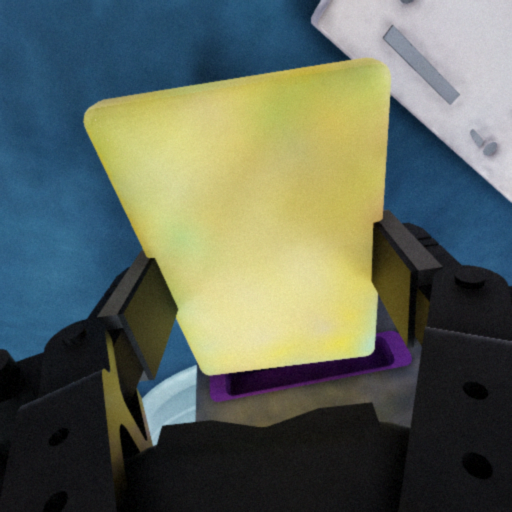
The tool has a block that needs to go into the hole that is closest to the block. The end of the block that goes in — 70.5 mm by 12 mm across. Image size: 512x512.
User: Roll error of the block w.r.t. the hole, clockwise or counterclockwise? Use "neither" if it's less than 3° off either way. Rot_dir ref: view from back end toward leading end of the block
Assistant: clockwise
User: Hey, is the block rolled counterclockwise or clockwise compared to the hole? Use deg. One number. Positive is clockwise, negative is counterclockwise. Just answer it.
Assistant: 5
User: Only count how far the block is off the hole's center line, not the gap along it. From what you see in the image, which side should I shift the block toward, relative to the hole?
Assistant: The right
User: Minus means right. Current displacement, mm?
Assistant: 8.4 mm
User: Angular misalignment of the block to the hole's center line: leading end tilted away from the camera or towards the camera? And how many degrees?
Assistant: 5° towards
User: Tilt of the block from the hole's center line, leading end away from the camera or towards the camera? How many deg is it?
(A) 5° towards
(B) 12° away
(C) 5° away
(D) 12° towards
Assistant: A
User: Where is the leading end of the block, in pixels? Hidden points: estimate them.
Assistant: [285, 356]
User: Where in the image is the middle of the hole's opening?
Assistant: [307, 365]
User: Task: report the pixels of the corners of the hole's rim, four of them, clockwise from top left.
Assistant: [224, 365], [383, 334], [397, 364], [226, 397]
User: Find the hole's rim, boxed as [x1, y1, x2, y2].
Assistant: [224, 334, 397, 397]
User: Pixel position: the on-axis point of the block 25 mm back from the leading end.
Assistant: [277, 316]
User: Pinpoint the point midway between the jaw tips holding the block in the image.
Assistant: [266, 257]
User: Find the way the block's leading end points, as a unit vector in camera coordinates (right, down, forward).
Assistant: [0.17, 0.79, 0.59]
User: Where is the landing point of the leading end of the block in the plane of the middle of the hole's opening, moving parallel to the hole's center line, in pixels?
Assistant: [288, 369]
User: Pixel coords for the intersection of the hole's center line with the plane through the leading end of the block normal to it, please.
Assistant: [305, 352]
